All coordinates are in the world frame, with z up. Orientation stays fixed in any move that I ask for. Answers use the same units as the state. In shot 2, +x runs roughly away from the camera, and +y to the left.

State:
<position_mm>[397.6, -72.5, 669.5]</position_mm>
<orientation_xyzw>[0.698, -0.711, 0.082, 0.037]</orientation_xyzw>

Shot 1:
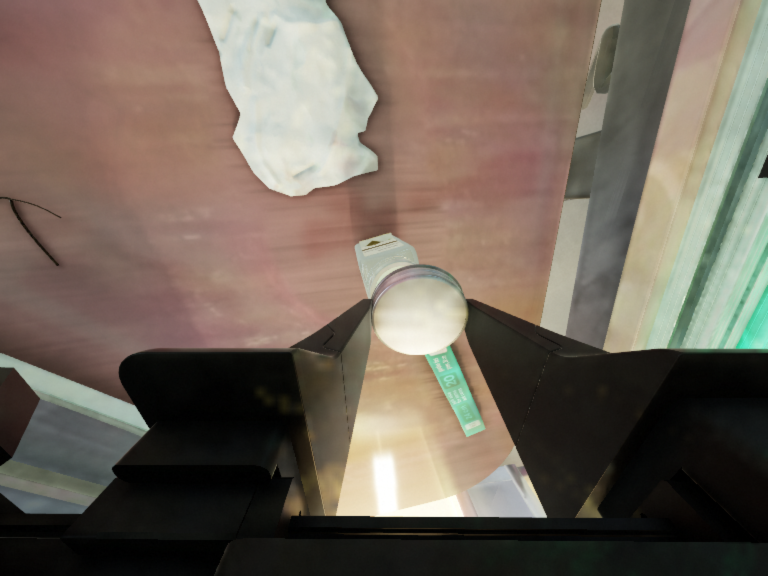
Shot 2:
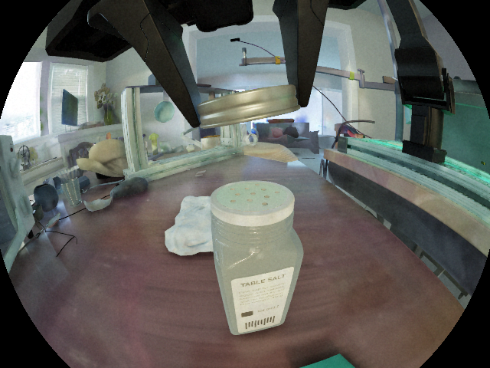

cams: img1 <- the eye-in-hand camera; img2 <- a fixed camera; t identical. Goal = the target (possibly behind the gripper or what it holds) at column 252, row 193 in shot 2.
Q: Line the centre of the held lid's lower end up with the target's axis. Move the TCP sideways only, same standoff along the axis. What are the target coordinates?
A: [392.6, -72.6, 669.5]
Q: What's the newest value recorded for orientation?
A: [0.698, -0.711, 0.082, 0.037]
